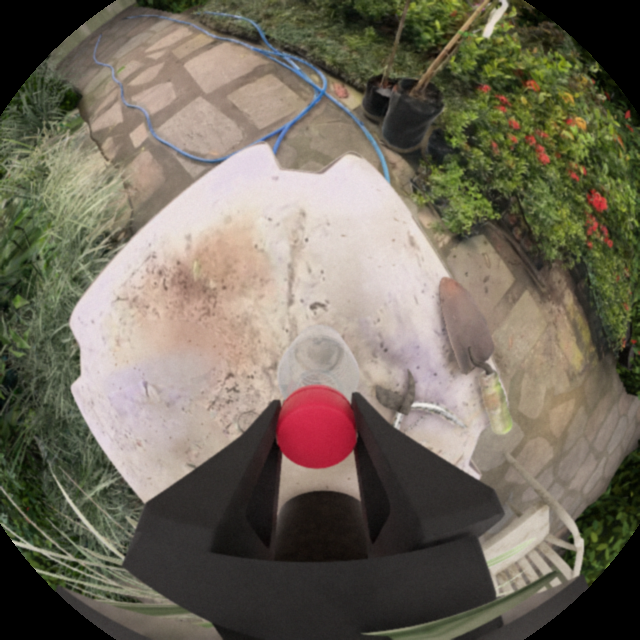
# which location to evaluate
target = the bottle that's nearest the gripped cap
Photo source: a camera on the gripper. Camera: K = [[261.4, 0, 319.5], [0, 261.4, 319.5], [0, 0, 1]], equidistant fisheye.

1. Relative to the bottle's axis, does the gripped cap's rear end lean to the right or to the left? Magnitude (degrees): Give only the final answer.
Right, 1°

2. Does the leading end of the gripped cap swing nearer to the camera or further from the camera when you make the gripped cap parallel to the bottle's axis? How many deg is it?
Further, 5°

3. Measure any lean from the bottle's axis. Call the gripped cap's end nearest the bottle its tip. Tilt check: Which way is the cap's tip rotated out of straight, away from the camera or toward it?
The tip is rotated 5° toward the camera.

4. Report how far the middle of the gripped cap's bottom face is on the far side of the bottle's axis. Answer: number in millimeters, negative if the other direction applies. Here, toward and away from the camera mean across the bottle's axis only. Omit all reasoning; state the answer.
-5

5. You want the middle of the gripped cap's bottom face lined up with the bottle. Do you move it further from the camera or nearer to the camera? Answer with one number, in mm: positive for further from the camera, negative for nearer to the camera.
+5
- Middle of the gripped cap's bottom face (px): (316, 417)
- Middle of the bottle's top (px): (317, 403)
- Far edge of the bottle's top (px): (316, 424)
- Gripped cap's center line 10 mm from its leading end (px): (316, 429)
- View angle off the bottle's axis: 21°
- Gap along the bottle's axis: 30 mm
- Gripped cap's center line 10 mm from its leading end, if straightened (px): (316, 427)
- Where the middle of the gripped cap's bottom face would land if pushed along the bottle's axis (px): (317, 395)
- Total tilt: 5°
